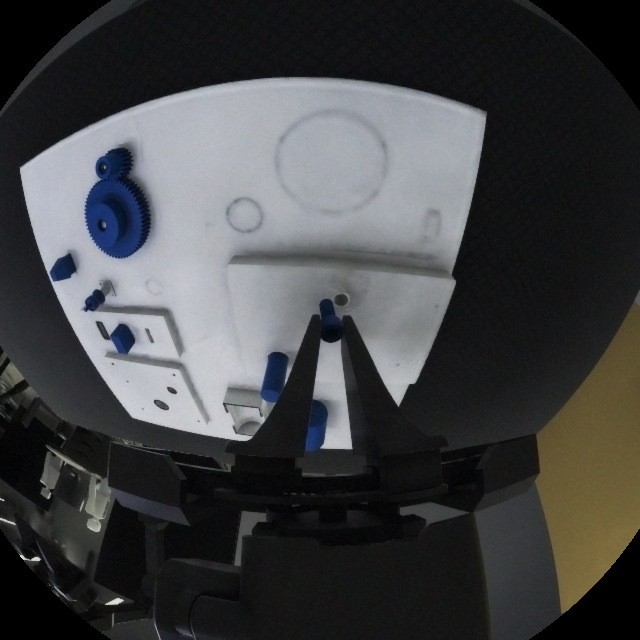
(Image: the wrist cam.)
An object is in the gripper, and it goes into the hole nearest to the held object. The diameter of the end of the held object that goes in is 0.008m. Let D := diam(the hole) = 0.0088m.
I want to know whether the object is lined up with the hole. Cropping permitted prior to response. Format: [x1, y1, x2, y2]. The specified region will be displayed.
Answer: [280, 240, 380, 340]
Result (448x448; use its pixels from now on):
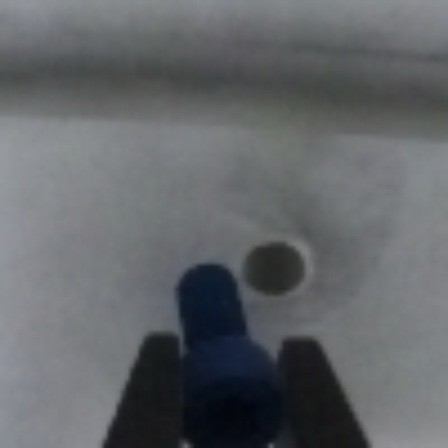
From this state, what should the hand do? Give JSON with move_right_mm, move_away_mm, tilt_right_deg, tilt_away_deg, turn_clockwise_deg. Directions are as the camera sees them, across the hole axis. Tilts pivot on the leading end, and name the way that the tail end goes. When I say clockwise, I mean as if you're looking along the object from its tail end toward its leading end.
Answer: {"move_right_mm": 9.4, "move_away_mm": 6.0, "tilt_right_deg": -7, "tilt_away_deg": 1, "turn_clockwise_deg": 0}
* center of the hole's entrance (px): (274, 269)
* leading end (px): (206, 286)
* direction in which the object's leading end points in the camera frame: [-0.09, -0.59, 0.80]
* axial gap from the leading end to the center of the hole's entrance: 12.9 mm
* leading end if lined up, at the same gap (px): (277, 322)
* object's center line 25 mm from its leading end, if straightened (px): (203, 408)
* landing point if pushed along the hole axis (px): (207, 235)
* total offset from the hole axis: 11.2 mm
